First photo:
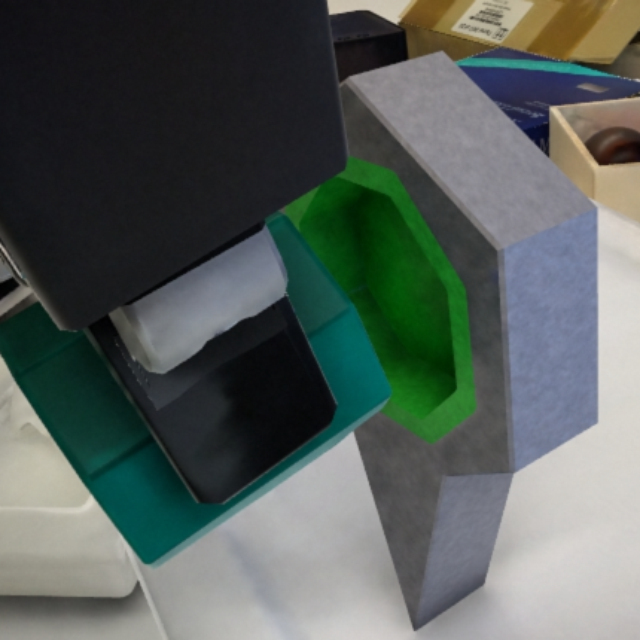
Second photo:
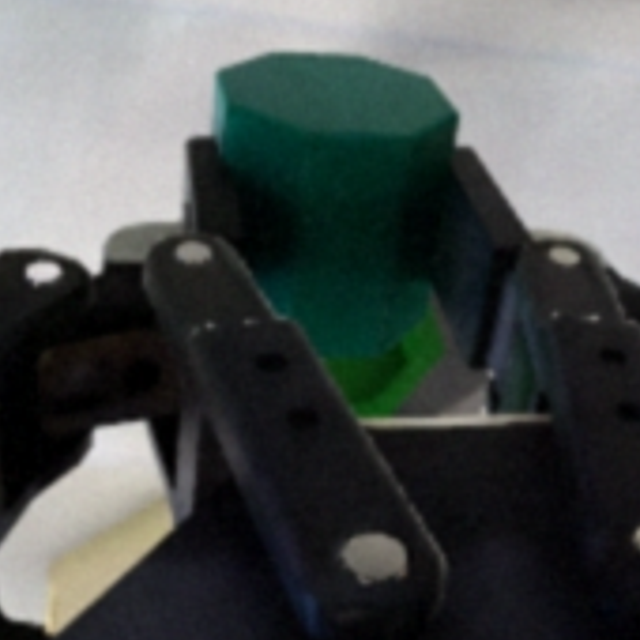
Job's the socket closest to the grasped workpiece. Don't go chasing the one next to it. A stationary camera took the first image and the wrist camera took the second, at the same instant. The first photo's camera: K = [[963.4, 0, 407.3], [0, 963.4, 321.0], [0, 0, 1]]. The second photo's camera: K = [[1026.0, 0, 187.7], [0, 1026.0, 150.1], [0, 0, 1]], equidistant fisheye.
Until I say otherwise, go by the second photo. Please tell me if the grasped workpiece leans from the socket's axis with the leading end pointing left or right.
left
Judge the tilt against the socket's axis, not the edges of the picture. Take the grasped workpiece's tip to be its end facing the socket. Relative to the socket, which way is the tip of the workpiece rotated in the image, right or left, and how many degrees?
Left, 2 degrees
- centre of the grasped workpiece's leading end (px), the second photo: [312, 299]
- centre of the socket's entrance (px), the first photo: [372, 301]
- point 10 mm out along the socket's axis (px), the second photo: [315, 286]
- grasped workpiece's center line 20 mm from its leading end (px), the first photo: [198, 376]
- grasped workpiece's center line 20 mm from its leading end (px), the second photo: [324, 199]
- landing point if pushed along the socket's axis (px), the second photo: [308, 342]
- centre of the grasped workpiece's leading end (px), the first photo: [311, 302]
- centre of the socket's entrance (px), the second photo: [312, 322]
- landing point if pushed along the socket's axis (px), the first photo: [374, 276]
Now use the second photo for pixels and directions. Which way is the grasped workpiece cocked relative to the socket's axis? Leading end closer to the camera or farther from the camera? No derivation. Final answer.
closer
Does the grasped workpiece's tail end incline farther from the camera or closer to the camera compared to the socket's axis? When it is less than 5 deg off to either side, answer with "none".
farther
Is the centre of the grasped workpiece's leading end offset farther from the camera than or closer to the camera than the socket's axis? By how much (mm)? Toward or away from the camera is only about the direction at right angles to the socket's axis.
5.0 mm closer
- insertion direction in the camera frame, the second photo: [0.03, 0.78, 0.63]
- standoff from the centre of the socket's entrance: 11.8 mm
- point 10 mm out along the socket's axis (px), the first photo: [320, 323]
